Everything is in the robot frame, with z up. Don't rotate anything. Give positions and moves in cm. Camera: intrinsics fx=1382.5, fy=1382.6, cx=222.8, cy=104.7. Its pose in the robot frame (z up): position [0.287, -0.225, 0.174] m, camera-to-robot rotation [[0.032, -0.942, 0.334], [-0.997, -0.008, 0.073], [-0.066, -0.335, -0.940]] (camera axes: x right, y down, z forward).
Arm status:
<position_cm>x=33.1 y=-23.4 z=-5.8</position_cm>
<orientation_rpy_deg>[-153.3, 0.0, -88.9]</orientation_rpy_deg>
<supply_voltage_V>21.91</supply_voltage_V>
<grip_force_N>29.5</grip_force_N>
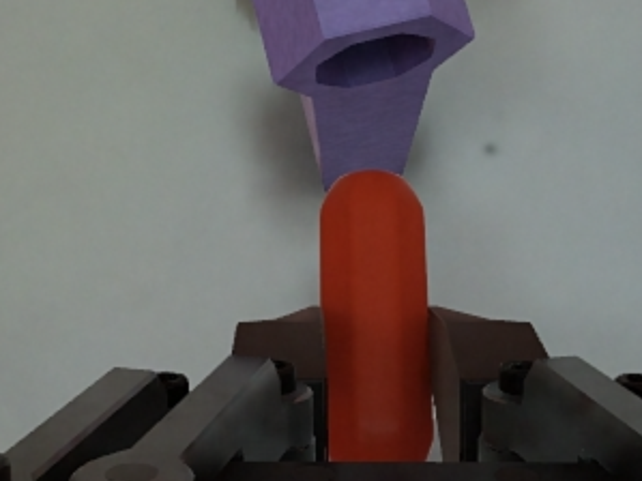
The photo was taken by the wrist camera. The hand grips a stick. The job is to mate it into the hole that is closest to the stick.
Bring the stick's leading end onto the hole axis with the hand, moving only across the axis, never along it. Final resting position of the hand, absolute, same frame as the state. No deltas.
x=33.2 y=-23.8 z=-4.5

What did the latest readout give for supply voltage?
21.91 V
